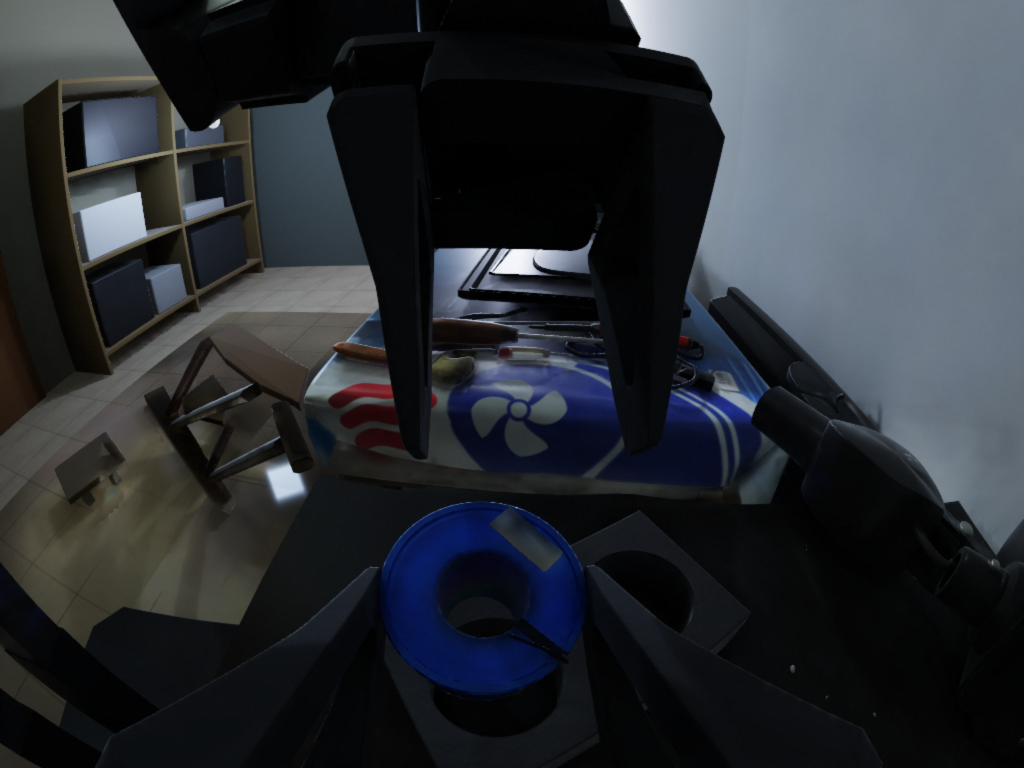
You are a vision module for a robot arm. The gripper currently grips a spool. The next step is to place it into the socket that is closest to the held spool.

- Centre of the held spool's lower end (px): (480, 629)
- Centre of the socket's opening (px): (495, 674)
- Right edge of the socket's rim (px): (564, 671)
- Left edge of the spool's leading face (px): (405, 626)
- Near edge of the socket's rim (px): (497, 737)
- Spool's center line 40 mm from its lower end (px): (483, 593)
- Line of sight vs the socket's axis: 22.2°
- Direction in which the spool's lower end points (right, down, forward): [-0.07, 0.69, 0.72]
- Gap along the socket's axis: 0.037 m
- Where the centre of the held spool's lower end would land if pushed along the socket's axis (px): (482, 672)
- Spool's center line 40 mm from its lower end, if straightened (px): (478, 554)

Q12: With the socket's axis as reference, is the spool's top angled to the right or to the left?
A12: Right

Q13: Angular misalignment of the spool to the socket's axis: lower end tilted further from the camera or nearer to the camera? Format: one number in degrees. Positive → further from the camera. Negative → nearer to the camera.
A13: 15.3

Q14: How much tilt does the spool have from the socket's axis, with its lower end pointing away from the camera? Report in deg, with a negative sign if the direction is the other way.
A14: 15.3

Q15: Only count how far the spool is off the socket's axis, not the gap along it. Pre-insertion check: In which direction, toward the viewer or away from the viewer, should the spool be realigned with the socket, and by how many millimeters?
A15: Toward the viewer, 1 mm

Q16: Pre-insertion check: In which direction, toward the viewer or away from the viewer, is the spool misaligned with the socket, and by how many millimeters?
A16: Away from the viewer, 1 mm
